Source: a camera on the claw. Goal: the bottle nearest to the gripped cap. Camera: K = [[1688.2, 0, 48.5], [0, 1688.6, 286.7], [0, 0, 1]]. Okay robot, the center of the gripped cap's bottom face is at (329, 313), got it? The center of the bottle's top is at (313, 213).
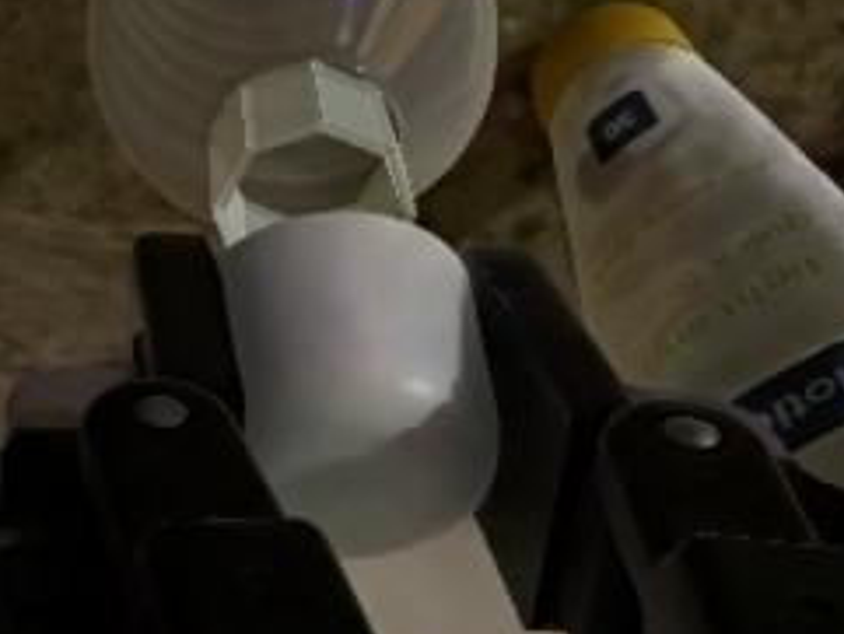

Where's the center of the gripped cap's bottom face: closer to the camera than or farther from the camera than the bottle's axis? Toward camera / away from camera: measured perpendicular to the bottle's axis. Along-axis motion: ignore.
closer
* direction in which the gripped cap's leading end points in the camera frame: [0.01, -0.70, 0.71]
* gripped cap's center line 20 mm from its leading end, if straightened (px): (346, 424)
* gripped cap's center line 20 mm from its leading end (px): (352, 469)
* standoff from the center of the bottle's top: 2.6 cm

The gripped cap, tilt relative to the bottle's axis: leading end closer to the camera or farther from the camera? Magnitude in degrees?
closer, 16.1 deg

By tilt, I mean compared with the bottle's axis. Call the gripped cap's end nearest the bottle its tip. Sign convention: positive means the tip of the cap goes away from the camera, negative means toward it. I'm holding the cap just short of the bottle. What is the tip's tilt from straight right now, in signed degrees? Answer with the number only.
-16.1
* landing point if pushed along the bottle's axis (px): (312, 199)
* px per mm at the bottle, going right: 8.8
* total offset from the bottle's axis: 0.2 cm
